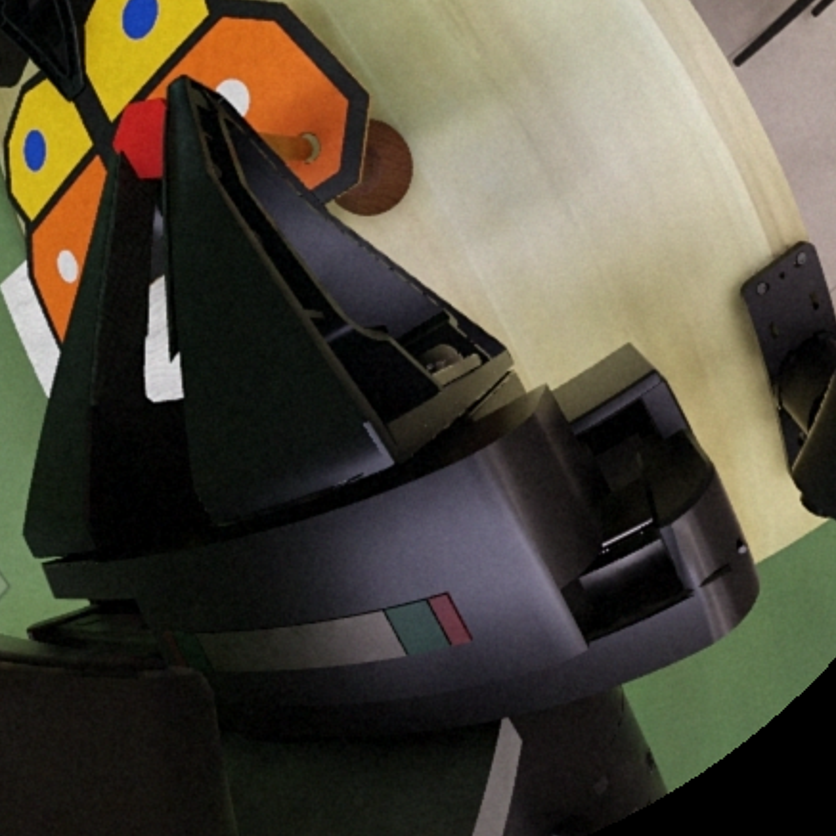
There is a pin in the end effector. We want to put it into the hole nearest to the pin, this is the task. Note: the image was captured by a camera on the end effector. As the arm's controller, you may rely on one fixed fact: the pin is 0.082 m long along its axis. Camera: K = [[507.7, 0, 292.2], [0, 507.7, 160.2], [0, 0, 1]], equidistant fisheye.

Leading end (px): (303, 149)
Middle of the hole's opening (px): (306, 147)
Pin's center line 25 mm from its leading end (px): (271, 147)
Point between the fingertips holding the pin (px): (165, 123)
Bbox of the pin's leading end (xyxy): [292, 137, 314, 161]
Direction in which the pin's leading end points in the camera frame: [0.39, 0.00, 0.92]
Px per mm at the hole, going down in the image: 3.0
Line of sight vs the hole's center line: 25 degrees
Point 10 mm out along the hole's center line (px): (292, 147)
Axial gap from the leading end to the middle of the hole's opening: 0.7 mm
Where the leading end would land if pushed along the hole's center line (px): (304, 149)
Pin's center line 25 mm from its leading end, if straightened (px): (266, 149)
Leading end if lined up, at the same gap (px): (305, 147)
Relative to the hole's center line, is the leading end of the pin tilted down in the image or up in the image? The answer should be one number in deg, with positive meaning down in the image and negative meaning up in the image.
2
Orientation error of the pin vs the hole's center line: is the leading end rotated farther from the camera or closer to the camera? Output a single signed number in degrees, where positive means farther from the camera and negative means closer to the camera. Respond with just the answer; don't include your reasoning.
4
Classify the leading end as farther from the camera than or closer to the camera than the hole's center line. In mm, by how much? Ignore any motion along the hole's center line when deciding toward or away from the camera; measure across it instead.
0.7 mm farther
